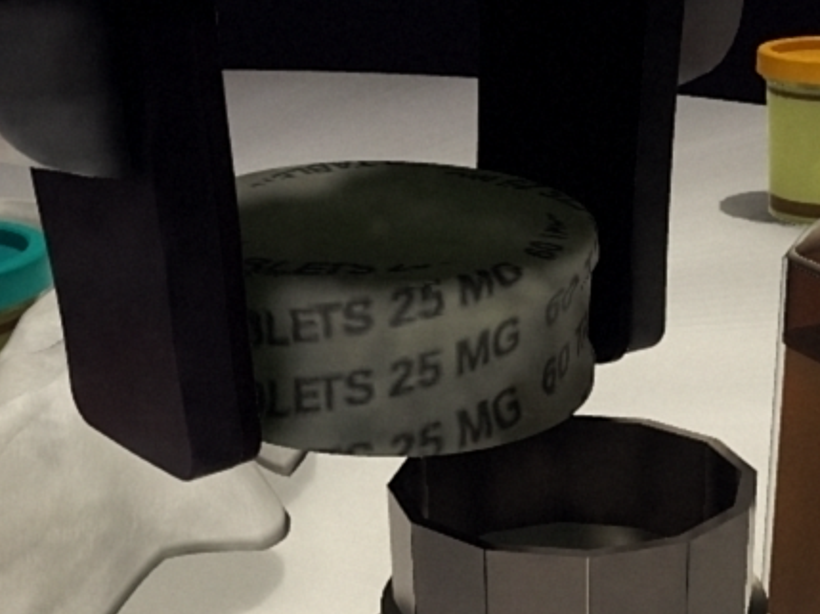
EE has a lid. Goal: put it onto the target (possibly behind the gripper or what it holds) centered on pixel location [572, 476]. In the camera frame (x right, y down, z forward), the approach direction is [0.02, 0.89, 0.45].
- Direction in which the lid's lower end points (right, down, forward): [-0.03, 0.88, 0.48]
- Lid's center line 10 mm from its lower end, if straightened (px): (380, 265)
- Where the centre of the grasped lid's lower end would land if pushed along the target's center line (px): (389, 439)
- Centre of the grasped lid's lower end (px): (385, 369)
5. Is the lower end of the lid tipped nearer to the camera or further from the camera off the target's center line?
Further
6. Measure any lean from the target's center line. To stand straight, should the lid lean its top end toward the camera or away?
away
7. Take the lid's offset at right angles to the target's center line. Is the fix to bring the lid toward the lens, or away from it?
Toward the lens, 10.0 mm.
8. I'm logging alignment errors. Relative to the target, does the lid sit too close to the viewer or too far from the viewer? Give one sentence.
It sits too far from the viewer.
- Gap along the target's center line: 7.1 mm
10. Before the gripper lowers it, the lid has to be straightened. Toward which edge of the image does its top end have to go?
Left
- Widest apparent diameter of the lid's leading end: 421 px
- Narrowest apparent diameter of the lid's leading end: 156 px
